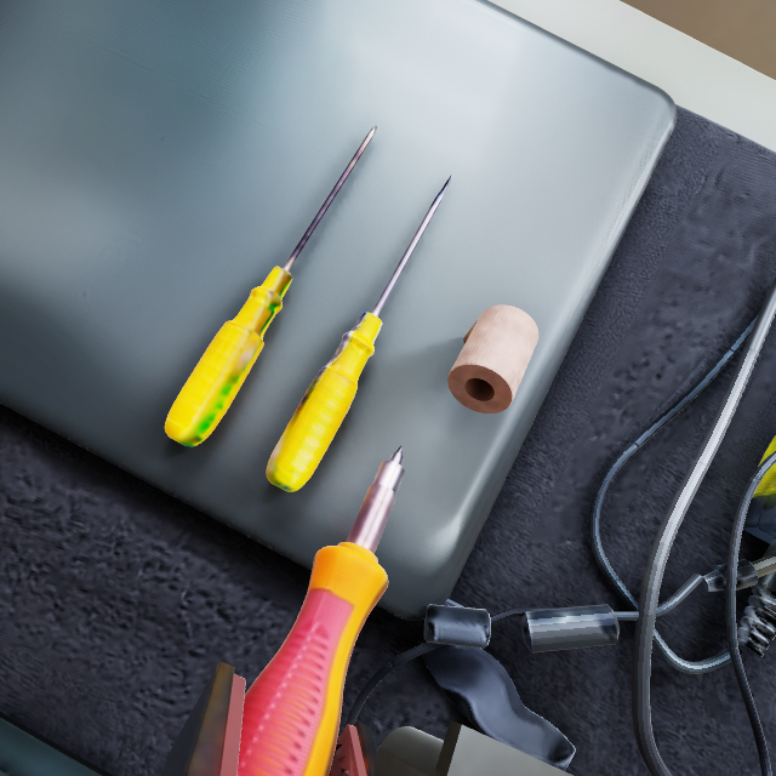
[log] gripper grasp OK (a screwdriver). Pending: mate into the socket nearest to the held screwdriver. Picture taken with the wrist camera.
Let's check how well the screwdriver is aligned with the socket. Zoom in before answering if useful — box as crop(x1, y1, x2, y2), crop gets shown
crop(270, 310, 490, 530)
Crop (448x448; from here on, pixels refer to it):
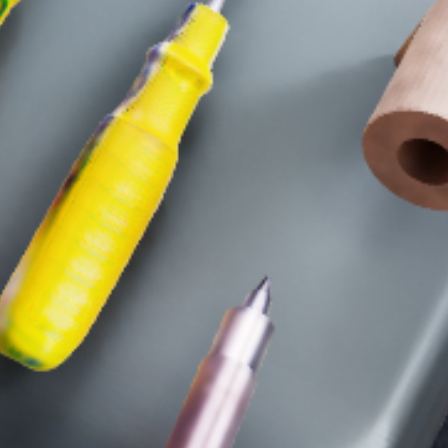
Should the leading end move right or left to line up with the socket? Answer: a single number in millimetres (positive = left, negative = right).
-12.8
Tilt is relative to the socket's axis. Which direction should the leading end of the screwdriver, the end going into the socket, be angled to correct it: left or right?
right
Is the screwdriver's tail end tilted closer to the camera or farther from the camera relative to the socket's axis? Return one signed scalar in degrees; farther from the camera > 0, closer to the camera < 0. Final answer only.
1
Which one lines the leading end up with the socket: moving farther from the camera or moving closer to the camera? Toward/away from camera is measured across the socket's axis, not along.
closer
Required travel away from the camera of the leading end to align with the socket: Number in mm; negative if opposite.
-7.2
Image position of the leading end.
x=268, y=277
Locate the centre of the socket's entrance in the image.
x=426, y=162
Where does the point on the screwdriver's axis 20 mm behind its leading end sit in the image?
x=219, y=396
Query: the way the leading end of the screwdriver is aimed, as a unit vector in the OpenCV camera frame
[0.33, -0.72, 0.60]
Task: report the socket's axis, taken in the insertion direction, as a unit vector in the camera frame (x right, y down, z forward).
[0.41, -0.67, 0.61]
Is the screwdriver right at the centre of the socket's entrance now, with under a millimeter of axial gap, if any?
no
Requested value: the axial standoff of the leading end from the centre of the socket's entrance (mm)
26.5 mm
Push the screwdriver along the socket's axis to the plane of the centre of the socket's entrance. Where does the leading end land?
x=336, y=151
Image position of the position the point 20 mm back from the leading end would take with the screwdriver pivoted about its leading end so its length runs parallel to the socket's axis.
x=207, y=388
